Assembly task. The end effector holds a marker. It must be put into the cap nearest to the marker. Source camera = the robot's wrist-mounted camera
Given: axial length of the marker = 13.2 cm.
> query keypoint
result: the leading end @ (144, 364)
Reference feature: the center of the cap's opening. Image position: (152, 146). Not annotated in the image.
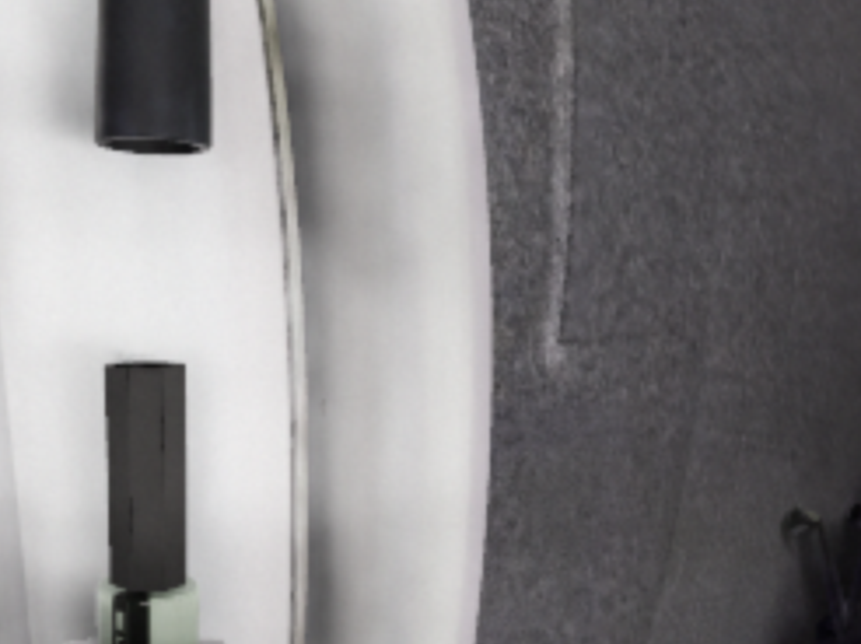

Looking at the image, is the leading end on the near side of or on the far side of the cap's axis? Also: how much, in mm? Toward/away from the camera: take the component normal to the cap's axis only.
Can't tell exactly from this view: probably between 5.0 mm to the near side and 10.0 mm to the far side. A closer look or another angle would help.
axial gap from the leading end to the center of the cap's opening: 35.5 mm
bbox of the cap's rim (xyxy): [104, 138, 200, 154]
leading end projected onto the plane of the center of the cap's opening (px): (152, 144)
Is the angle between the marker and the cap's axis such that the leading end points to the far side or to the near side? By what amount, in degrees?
0 degrees
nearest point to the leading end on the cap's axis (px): (144, 363)
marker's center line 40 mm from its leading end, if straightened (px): (128, 601)
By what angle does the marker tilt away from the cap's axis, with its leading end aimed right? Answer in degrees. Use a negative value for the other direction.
-5
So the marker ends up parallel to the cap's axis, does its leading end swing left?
no
